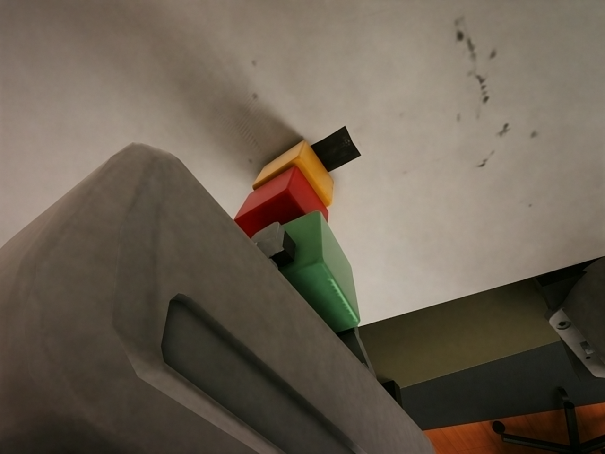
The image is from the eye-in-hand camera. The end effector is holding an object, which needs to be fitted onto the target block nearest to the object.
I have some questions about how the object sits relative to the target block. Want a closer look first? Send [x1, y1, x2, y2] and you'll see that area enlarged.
[190, 130, 420, 360]
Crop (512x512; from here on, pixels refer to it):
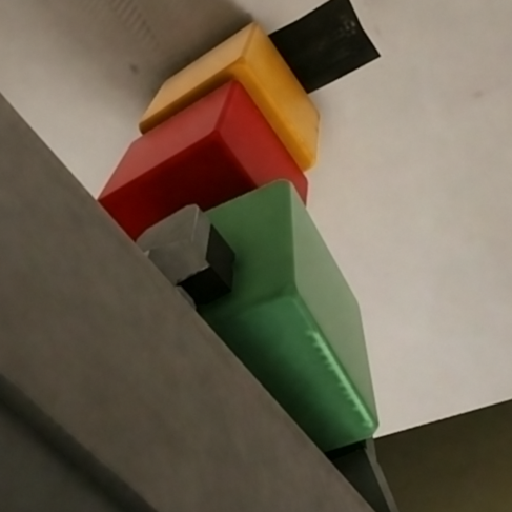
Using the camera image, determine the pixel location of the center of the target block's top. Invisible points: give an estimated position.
(196, 230)
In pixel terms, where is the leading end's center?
(248, 274)
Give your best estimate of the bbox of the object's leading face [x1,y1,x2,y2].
[129, 172, 360, 359]
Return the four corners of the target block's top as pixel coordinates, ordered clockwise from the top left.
(89, 206), (215, 131), (304, 253), (181, 314)
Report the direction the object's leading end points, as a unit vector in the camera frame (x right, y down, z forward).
[0.02, -0.53, 0.85]
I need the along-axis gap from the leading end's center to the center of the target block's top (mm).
20 mm
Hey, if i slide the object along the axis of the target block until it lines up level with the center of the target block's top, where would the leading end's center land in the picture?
(255, 235)
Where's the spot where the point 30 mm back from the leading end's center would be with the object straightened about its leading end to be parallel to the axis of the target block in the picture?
(233, 345)
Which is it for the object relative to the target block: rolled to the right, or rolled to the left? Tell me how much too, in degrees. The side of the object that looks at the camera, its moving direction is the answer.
Right, 7°
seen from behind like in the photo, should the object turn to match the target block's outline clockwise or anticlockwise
anticlockwise
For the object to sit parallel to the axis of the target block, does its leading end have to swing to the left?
No
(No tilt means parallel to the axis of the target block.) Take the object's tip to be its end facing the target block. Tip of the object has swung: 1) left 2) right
1
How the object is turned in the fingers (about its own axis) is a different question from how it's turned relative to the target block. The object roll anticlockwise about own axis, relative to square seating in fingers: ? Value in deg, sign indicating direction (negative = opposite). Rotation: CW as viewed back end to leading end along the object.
-7
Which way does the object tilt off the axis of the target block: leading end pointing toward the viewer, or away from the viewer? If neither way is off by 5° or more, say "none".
none
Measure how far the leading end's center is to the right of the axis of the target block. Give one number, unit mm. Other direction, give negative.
18
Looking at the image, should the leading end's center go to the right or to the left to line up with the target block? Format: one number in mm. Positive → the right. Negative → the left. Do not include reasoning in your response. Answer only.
-18
